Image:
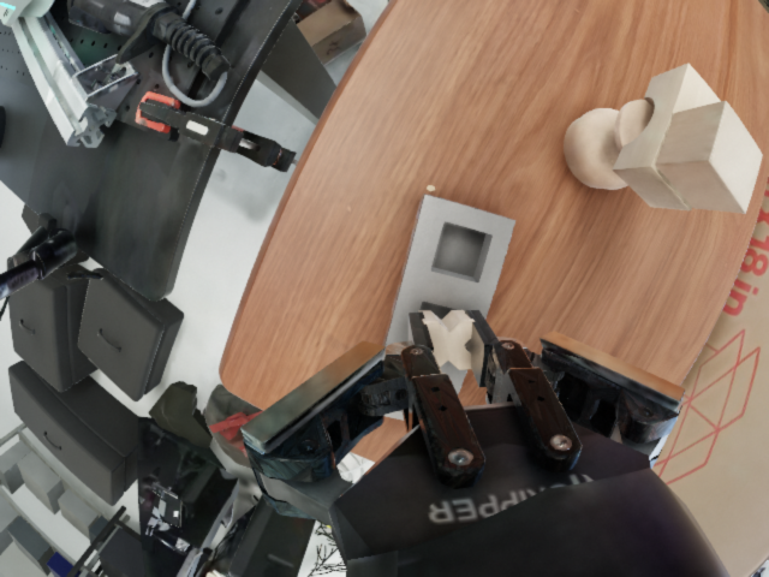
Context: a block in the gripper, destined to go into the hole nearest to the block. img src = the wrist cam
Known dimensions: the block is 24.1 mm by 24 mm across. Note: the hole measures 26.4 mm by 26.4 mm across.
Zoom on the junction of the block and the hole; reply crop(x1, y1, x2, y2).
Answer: crop(370, 260, 500, 390)
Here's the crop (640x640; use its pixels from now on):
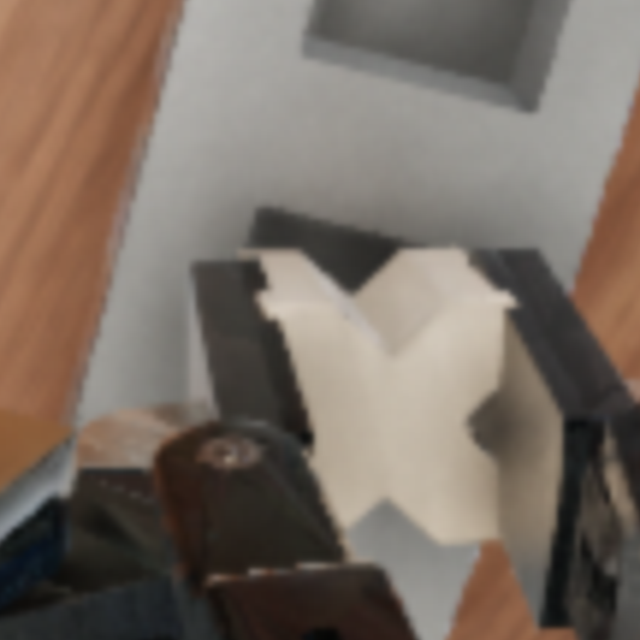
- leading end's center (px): (347, 359)
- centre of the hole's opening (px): (340, 345)
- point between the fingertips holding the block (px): (358, 342)
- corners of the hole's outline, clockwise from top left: (256, 203), (490, 262), (417, 477), (191, 425)
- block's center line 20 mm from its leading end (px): (379, 413)
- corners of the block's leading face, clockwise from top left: (235, 250), (461, 246), (452, 463), (232, 469)
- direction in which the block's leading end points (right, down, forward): [0.00, -0.13, 0.99]
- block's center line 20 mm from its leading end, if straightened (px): (367, 434)
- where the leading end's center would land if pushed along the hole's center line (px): (342, 342)
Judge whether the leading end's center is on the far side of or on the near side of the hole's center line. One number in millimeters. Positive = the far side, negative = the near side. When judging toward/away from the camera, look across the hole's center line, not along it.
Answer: 0
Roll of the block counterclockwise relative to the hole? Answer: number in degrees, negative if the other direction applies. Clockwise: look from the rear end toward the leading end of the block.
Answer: 15
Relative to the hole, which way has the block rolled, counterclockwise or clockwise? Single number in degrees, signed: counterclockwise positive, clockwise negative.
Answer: 15
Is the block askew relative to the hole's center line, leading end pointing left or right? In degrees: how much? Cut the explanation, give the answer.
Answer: left, 5°
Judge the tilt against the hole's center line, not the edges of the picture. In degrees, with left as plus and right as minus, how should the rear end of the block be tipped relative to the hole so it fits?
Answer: +5°
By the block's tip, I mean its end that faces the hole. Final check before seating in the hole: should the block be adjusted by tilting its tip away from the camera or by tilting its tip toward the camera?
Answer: It should be adjusted by tilting its tip 5° toward the camera.
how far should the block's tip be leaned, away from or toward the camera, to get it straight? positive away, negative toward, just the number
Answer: -5°
